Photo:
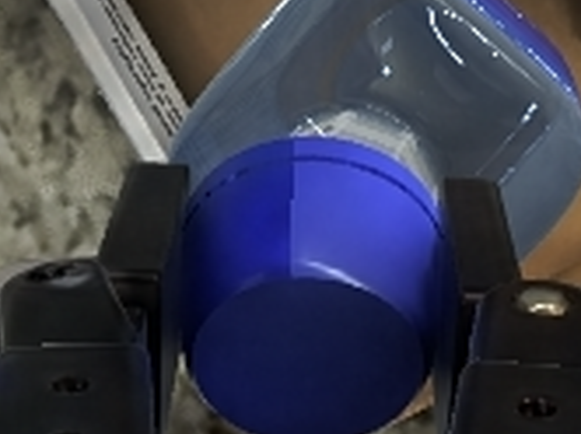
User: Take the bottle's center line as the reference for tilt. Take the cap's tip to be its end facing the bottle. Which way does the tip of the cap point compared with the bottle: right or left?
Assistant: Left
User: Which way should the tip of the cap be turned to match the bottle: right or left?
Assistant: Right
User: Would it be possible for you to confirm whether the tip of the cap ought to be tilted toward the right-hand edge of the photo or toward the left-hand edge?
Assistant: It ought to be tilted toward the right-hand edge.
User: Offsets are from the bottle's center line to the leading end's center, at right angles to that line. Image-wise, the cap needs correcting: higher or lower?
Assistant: Lower
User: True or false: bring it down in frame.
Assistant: True
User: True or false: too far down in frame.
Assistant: False
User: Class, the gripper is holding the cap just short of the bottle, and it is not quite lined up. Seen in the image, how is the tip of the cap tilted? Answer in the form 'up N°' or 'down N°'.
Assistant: up 27°
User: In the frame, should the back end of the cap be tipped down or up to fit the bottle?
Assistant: up
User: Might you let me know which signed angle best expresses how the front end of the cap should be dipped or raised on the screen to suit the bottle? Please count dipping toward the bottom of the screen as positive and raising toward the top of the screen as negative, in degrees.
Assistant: +27°
